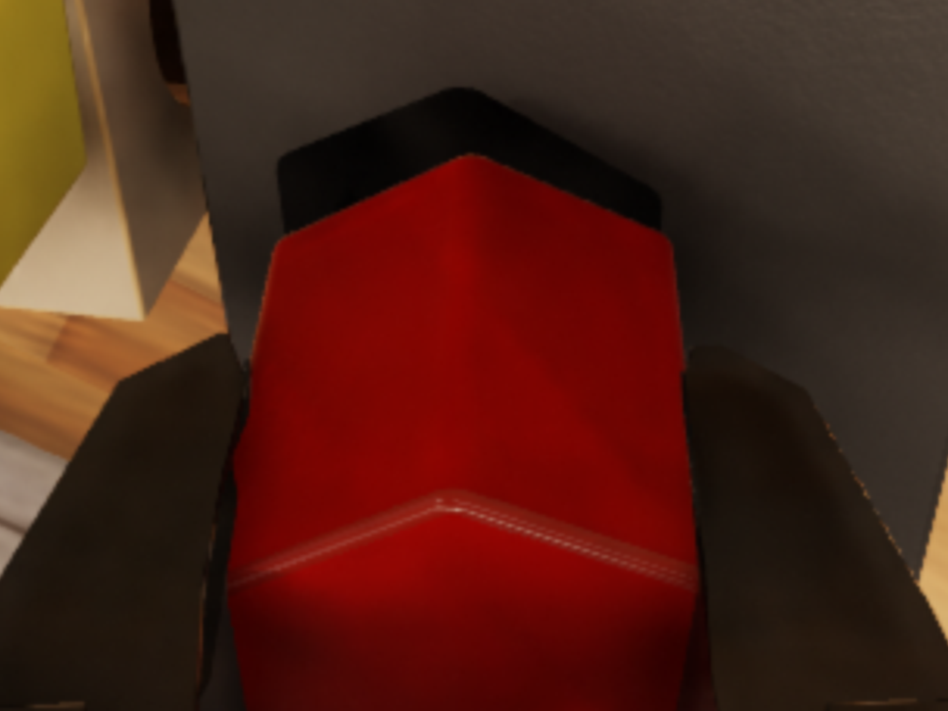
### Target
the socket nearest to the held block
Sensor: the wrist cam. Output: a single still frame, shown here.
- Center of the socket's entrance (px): (469, 262)
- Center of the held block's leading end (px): (476, 315)
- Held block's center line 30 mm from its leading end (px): (476, 570)
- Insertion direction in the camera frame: [0.12, -0.59, 0.80]
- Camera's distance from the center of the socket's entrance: 15.2 cm
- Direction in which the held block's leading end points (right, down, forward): [-0.05, -0.64, 0.77]
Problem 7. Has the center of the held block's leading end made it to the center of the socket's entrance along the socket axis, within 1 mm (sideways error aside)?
No
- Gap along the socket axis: 9.0 mm
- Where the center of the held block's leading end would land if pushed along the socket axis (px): (491, 258)
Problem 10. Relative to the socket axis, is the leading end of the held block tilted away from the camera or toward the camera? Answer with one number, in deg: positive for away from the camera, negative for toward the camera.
-1
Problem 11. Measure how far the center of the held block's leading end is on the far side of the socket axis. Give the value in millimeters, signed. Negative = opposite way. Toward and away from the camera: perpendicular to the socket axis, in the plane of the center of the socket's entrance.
-1.2
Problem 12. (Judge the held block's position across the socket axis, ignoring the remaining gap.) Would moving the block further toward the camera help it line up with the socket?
No
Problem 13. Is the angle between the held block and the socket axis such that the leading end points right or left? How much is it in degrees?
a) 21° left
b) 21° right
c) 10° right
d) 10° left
d
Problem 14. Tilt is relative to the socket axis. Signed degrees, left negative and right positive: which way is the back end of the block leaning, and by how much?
+10°
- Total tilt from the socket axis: 10°
